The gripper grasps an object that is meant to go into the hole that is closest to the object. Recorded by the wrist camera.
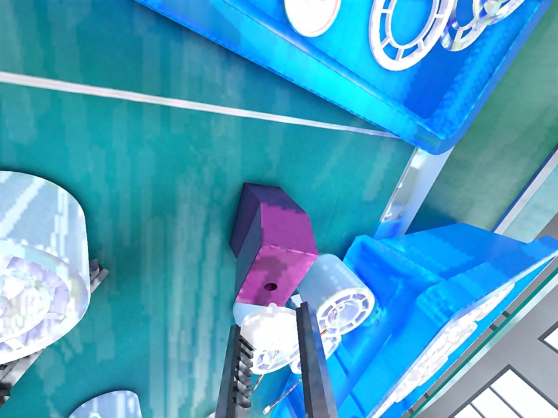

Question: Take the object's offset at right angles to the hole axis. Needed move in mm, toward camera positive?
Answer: 1.9 mm

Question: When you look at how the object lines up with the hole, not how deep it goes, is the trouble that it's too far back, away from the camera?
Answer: Yes

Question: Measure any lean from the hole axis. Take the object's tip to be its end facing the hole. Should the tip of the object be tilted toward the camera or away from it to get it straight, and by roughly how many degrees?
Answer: Toward the camera, 5.8°

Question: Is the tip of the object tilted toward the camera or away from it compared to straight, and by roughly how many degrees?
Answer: Away from the camera, 5.8°
